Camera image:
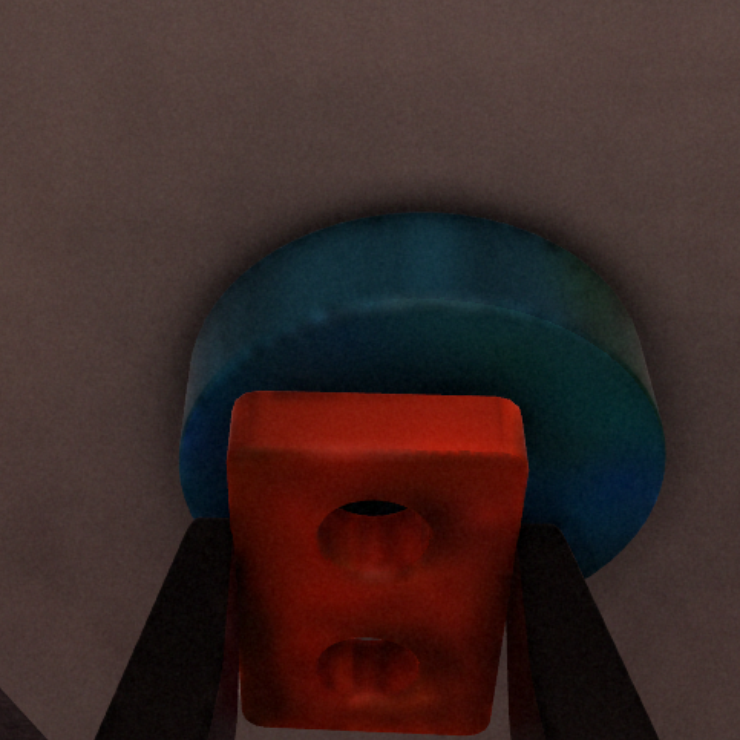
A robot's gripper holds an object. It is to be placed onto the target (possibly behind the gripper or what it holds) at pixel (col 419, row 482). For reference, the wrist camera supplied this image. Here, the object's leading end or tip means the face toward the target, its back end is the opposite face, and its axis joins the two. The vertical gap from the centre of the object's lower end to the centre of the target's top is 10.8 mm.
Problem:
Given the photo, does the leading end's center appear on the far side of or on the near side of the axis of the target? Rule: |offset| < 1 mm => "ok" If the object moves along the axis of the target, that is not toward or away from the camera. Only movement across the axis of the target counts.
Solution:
near side

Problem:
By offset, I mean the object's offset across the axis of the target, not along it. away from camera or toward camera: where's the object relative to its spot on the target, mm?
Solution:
toward camera, 3.1 mm

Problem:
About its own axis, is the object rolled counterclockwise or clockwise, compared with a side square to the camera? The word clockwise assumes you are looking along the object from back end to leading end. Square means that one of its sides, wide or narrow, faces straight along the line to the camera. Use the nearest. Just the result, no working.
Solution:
clockwise

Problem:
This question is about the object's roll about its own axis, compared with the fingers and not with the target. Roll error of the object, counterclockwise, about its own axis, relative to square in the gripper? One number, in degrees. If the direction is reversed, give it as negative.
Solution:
-1

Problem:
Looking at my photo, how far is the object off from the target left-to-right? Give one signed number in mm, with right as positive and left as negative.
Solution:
-5.3 mm

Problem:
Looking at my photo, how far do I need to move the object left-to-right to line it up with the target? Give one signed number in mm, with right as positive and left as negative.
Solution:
+5.3 mm
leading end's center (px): (370, 547)
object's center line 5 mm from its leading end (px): (370, 589)
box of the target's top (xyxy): [177, 301, 669, 627]
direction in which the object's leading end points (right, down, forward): [0.06, -0.62, 0.79]
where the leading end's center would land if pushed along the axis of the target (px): (367, 464)
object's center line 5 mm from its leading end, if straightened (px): (371, 589)
